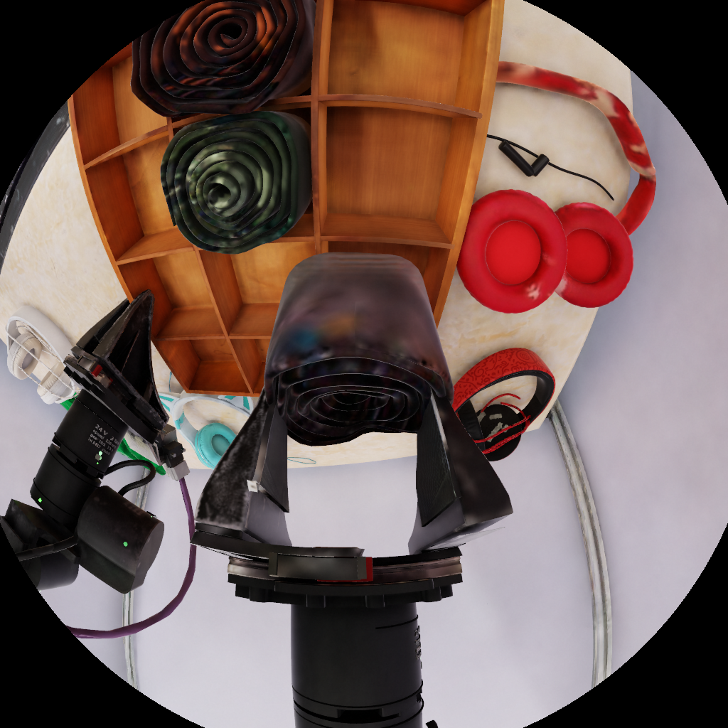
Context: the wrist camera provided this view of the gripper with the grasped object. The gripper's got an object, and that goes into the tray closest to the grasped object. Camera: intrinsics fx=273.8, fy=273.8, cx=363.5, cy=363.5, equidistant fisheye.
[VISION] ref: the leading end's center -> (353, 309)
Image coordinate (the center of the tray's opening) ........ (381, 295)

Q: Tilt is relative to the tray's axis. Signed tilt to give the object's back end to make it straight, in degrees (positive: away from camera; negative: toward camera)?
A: -5°
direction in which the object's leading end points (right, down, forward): [-0.03, -0.82, 0.57]

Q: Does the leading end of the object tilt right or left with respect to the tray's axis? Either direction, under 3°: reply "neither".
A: neither

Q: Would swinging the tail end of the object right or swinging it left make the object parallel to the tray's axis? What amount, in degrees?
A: 0°
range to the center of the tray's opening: 19.2 cm

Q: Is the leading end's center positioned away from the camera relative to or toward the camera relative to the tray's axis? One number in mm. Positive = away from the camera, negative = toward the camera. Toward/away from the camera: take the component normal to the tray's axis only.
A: -9.2
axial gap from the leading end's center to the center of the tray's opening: 25.2 mm
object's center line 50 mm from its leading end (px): (354, 380)
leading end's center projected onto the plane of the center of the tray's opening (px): (353, 286)
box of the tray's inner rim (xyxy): [320, 241, 451, 338]
